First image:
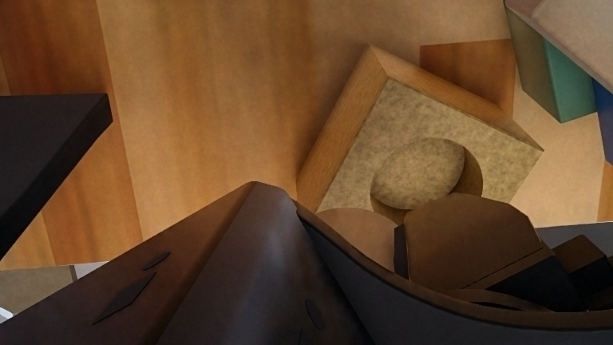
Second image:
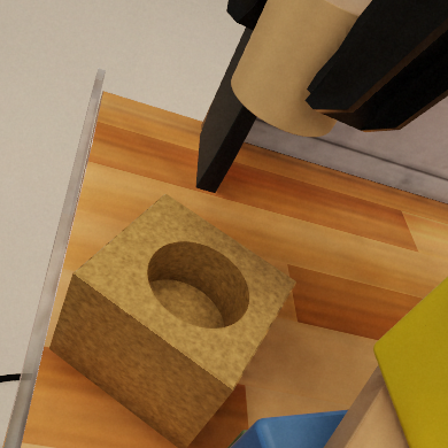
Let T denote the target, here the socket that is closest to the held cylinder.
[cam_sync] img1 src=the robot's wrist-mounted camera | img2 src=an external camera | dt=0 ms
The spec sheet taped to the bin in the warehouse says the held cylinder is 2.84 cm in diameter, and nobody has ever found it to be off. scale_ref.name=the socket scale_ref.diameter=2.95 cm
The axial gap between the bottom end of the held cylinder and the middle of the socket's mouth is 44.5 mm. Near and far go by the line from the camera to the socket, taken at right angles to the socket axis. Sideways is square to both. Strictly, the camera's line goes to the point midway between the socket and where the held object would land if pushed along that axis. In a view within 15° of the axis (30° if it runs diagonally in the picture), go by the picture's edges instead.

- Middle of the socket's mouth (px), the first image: (426, 190)
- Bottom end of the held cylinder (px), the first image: (343, 272)
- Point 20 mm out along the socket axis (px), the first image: (445, 227)
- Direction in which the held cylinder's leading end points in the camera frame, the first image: [-0.04, -0.40, 0.92]
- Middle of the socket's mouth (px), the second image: (199, 282)
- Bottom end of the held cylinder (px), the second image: (282, 102)
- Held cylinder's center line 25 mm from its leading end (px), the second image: (333, 9)
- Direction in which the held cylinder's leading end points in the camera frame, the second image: [-0.34, 0.68, 0.65]
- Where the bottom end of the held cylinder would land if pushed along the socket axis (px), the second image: (216, 222)
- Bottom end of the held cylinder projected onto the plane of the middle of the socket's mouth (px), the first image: (325, 177)
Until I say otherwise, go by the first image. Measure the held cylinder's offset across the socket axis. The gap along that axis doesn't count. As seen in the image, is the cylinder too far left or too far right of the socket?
Too far left
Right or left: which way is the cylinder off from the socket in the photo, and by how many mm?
Left, 23 mm
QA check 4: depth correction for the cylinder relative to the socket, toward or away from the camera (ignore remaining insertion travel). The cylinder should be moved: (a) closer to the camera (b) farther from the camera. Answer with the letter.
b
